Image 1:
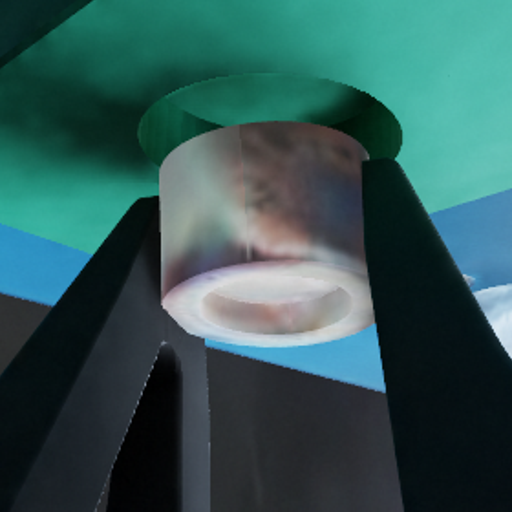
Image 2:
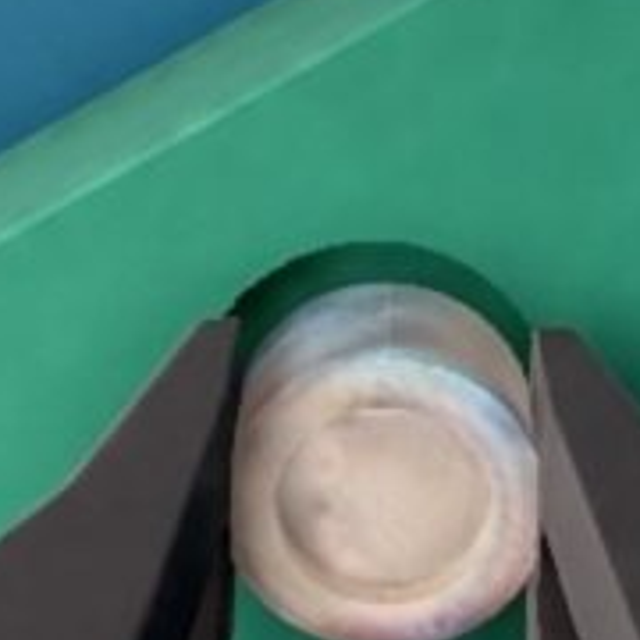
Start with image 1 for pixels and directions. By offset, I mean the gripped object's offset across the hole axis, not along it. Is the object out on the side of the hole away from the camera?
Yes
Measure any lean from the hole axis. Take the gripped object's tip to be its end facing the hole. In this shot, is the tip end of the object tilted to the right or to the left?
It's tilted to the left.
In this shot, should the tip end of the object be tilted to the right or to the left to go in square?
It should be tilted to the right.
